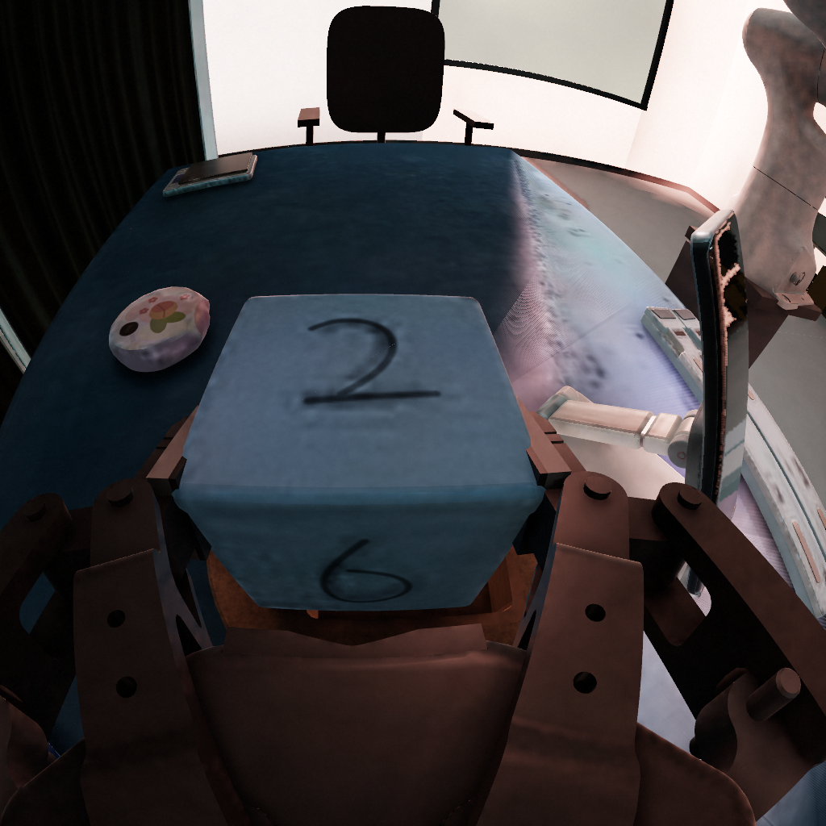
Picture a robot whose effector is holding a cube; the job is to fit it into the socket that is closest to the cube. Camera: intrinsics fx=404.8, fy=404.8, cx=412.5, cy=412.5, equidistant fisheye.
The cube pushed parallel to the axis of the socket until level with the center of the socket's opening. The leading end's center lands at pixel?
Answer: (362,523)
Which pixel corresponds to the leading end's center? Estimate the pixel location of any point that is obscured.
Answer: (361,514)
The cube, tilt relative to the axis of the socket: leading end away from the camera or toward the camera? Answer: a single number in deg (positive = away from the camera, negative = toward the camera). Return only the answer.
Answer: -6
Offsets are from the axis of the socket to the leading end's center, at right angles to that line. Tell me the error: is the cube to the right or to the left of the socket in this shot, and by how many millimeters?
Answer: To the left, 16.1 millimeters
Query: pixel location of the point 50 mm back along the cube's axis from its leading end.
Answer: (356,417)
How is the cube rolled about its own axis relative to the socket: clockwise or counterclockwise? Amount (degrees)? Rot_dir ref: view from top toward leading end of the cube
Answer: 0°
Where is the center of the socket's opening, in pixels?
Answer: (405,521)
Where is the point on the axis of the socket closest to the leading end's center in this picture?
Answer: (406,512)
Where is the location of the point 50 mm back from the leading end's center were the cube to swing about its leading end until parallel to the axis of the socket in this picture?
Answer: (354,433)
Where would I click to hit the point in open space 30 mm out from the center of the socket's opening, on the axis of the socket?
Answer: (411,483)
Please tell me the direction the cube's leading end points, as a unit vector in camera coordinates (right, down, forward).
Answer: [-0.07, 0.69, 0.72]
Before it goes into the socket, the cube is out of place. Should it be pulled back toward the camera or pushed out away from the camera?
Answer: Pushed out
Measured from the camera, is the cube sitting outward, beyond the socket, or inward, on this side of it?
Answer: Inward
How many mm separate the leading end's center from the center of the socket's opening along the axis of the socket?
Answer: 8.1 mm
